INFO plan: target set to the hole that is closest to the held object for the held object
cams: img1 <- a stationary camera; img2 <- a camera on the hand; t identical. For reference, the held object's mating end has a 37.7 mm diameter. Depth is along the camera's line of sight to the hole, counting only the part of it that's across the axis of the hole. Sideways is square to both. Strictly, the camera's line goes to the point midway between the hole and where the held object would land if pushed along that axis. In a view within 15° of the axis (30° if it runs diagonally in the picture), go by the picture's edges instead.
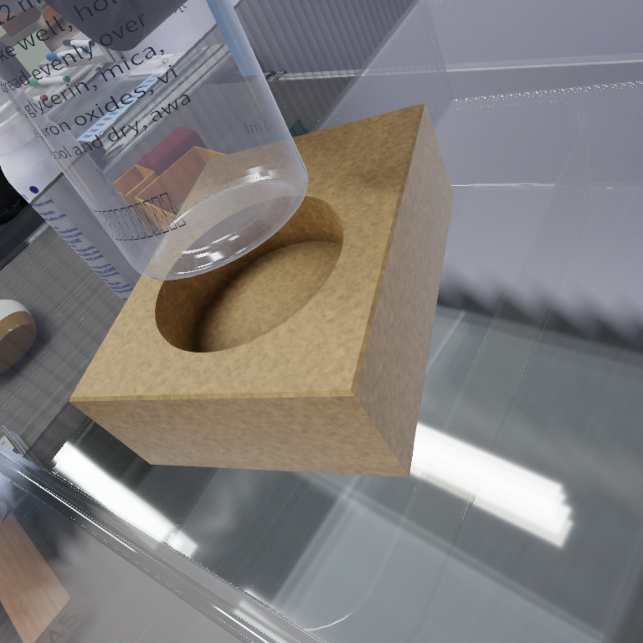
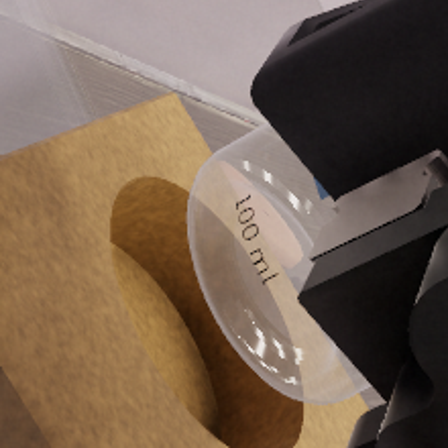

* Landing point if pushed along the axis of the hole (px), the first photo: (248, 259)
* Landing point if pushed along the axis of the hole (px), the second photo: (208, 316)
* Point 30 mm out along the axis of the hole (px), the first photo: (157, 142)
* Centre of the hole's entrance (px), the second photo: (213, 313)
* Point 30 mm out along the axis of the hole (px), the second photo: (401, 201)
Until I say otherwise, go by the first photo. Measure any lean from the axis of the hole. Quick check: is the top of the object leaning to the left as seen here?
No.
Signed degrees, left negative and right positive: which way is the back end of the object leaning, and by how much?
+4°
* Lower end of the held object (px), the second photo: (271, 279)
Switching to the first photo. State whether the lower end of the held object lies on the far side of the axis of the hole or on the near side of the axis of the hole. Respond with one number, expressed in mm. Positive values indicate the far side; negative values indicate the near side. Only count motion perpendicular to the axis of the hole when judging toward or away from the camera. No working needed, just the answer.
1.3
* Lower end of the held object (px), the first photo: (223, 224)
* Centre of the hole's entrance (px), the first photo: (245, 266)
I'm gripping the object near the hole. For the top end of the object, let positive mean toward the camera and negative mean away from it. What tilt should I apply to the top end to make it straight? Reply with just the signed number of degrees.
6
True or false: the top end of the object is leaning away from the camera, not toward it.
True
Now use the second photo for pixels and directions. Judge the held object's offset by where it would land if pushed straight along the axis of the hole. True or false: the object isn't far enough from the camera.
True
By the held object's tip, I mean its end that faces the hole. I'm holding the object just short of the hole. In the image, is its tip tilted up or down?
Up
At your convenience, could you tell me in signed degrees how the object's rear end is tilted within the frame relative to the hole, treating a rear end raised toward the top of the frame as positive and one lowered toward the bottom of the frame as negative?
-2°
